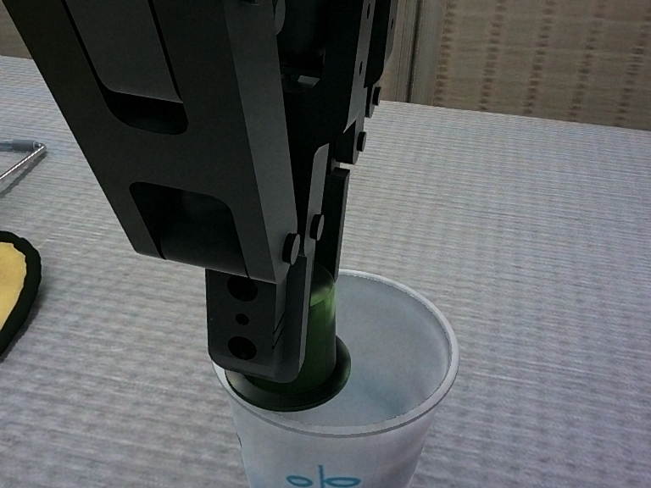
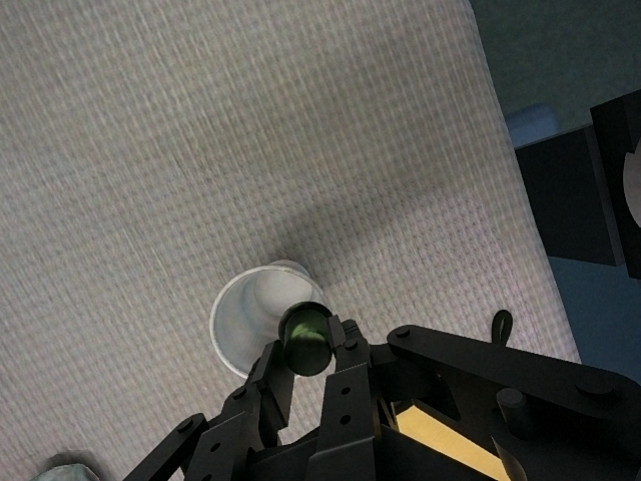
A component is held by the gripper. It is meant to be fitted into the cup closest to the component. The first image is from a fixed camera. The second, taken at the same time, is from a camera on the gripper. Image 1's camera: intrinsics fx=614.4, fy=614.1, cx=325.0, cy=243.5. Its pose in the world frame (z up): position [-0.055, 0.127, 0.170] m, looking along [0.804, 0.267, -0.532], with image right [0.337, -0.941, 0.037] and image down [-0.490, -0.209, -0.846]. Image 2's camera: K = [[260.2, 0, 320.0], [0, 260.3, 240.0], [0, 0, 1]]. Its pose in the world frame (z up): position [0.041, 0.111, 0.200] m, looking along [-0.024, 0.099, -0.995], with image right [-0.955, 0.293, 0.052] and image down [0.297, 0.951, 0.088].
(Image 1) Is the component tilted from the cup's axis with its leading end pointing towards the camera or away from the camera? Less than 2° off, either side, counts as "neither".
neither
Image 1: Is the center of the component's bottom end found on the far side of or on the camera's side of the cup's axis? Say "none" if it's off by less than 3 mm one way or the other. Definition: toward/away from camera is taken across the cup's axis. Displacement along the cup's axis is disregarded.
camera's side
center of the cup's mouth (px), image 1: (334, 336)
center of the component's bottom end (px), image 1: (288, 365)
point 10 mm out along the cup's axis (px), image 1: (336, 310)
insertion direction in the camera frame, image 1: [-0.04, 0.85, 0.53]
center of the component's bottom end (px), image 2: (307, 329)
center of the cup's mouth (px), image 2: (272, 326)
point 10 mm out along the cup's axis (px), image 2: (269, 334)
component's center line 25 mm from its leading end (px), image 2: (308, 351)
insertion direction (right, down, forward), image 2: [-0.05, -0.09, 0.99]
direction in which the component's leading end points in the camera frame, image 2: [-0.06, -0.09, 0.99]
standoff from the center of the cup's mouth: 4 mm
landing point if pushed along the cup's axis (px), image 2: (307, 326)
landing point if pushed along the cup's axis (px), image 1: (287, 375)
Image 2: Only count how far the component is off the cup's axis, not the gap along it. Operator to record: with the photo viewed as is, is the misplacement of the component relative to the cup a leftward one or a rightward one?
Rightward
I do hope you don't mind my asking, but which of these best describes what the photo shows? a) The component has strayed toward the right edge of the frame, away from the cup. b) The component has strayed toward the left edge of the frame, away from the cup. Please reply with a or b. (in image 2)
a
